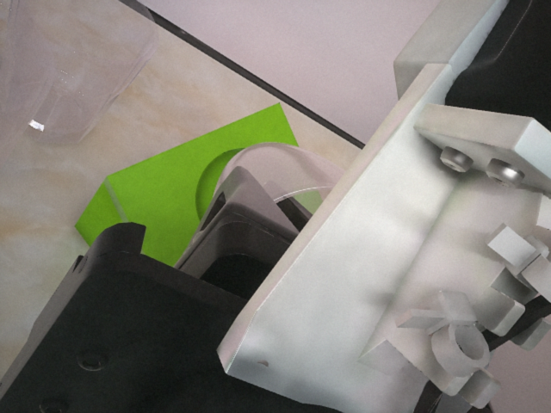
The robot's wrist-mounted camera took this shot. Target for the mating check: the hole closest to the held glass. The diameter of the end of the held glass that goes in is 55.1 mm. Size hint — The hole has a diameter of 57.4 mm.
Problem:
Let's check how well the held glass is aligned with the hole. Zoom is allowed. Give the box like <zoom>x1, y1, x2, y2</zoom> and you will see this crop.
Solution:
<zoom>110, 50, 350, 290</zoom>
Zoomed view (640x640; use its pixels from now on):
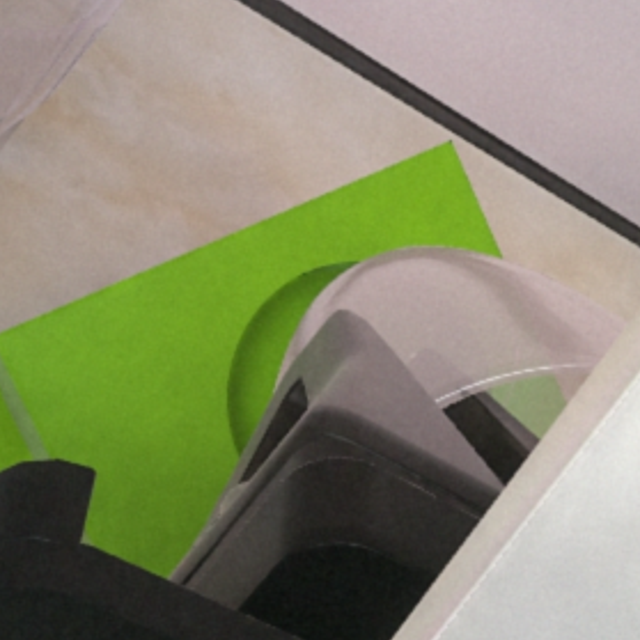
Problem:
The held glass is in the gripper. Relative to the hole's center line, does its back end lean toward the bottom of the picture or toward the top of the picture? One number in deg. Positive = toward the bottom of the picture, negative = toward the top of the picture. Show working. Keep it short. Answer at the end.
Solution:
Leading end at [415, 367]
10 mm back along its center line: [427, 389]
If it were straight, that would be at [434, 363]
The difference has a component of 24.7 px toward the bottom of the picture
At about 5.59 px/mm, that's 24.7 / 5.59 = 4.4 mm
Its back end leans asin(4.4 / 10) = 26° that way, so its leading end points toward the top of the picture
=> 26
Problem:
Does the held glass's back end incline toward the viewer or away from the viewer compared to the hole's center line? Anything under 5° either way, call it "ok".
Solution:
toward
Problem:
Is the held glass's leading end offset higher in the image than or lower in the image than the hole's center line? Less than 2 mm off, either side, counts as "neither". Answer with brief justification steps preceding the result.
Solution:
Leading end at [415, 367], hole at [364, 400]
Gap along the axis ≈ 31.0 mm
Pushed straight in, it lands at [363, 377]
Its miss has a component of 22.4 px toward the top of the picture
Scale that way ≈ 4.85 px/mm
Offset = 22.4 / 4.85 = 4.6 mm
=> higher
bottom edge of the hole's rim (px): [389, 536]
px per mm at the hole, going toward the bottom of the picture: 4.8
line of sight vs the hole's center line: 18°
